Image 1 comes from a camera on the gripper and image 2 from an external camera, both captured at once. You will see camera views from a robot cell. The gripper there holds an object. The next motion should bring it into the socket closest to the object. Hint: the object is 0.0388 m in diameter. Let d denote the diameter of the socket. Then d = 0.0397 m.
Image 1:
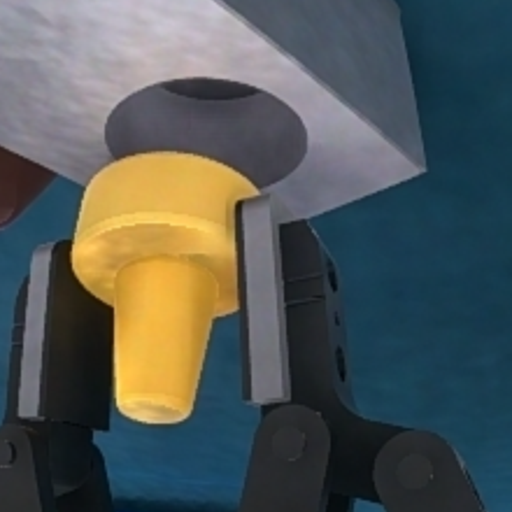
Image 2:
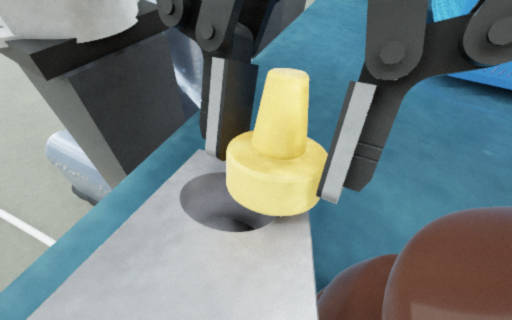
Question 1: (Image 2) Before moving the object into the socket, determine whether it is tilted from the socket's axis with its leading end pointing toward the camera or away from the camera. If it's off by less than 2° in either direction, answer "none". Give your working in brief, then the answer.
Leading end at (273, 184)
30 mm back along its center line: (282, 116)
If it were straight, that would be at (290, 114)
The difference has a component of 2.0 px toward the camera
At about 0.68 px/mm, that's 2.0 / 0.68 = 2.9 mm
Its rear end leans asin(2.9 / 30) = 6° that way, so its leading end points away from the camera
So: Away
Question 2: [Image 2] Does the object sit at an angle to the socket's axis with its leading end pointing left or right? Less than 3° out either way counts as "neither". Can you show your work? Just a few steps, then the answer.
Leading end at (273, 184)
30 mm back along its center line: (282, 116)
If it were straight, that would be at (290, 114)
The difference has a component of 7.8 px left
At about 2.81 px/mm, that's 7.8 / 2.81 = 2.8 mm
Its rear end leans asin(2.8 / 30) = 5° that way, so its leading end points right
So: Right
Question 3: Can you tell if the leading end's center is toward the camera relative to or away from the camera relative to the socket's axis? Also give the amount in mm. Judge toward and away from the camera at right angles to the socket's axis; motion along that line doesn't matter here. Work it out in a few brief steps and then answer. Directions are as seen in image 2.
Image 2: leading end at (273, 184), socket at (230, 196)
Image 1: leading end at (175, 209), socket at (205, 144)
Let g be the gap along the axis, d the offset away from image 2's camera, and s the offset to the right in image 2
s ≈ 16.0 mm
In image 2 it looks 7.3 mm out along the axis: 0.82 g + 0.57 d - 0.06 s = 7.3
In image 1 it looks -5.7 mm across the axis (right is positive): 0.77 d - 0.64 s = -5.7
Solving: g = 6.0 mm, d = 5.9 mm
So: 5.9 mm away
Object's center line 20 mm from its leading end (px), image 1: (165, 291)
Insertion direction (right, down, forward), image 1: [0.05, -0.87, 0.48]
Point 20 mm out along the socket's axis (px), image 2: (238, 152)
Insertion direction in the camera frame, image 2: [-0.18, 0.89, 0.42]
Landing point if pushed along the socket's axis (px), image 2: (270, 196)
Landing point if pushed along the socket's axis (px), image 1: (177, 185)
